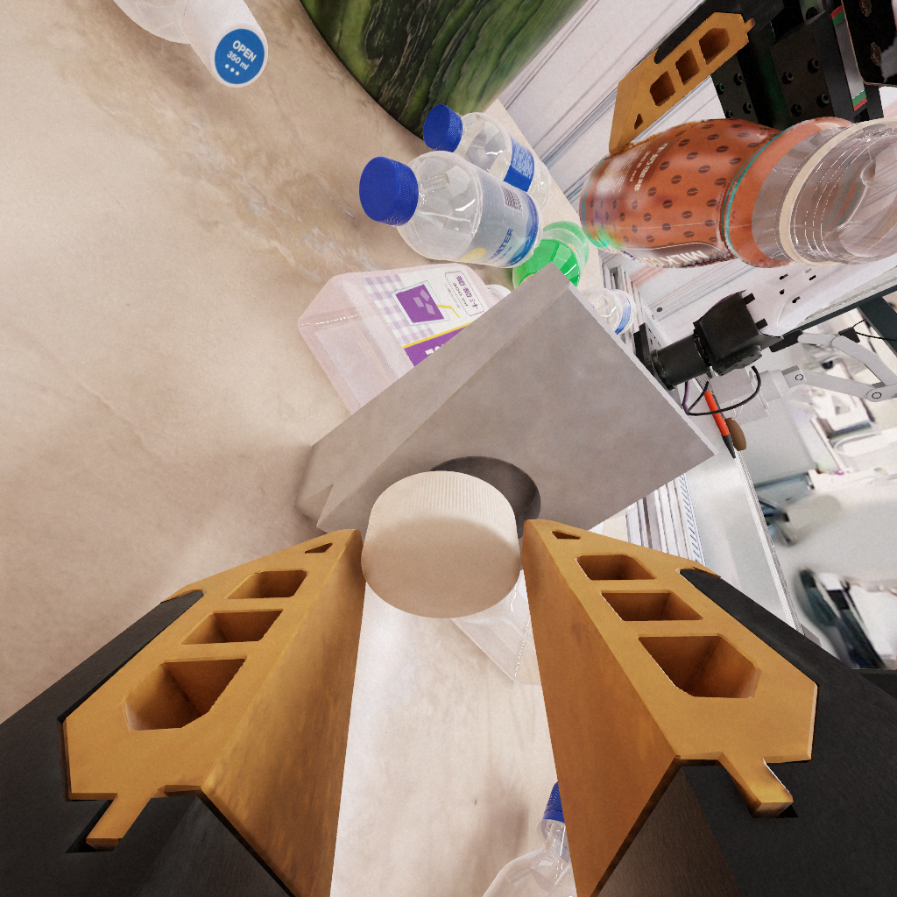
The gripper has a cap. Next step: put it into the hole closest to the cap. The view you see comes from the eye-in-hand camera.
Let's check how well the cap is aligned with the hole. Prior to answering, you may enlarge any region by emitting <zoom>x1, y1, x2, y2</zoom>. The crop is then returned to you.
<zoom>350, 310, 710, 670</zoom>
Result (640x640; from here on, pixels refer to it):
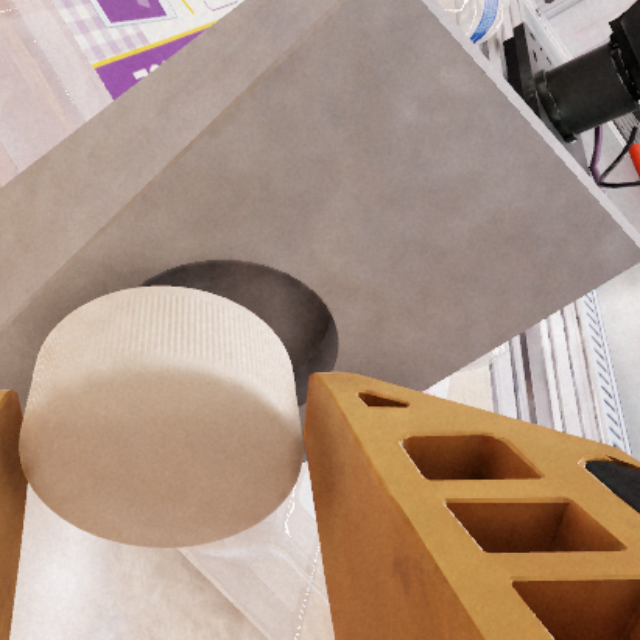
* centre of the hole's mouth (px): (221,352)
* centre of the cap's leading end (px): (163,388)
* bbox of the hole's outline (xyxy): [106, 260, 338, 428]
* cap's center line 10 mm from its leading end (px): (161,444)
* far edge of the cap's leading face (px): (165,472)
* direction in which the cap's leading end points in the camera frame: [0.02, -0.55, 0.84]
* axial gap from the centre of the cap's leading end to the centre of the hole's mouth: 12.3 mm
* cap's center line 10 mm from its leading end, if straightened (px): (160,446)
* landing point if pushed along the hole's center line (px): (167,328)
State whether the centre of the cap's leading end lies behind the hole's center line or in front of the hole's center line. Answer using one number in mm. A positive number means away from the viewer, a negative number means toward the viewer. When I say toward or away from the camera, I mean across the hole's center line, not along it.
-4.9
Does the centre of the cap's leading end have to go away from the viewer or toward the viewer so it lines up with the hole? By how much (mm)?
away, 4.9 mm
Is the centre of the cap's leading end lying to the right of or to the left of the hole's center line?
left
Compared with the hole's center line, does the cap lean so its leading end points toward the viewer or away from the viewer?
away
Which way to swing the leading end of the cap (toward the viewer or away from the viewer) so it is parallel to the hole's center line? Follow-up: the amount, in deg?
toward, 2°
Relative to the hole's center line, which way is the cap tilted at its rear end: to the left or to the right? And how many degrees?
right, 1°
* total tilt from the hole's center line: 2°
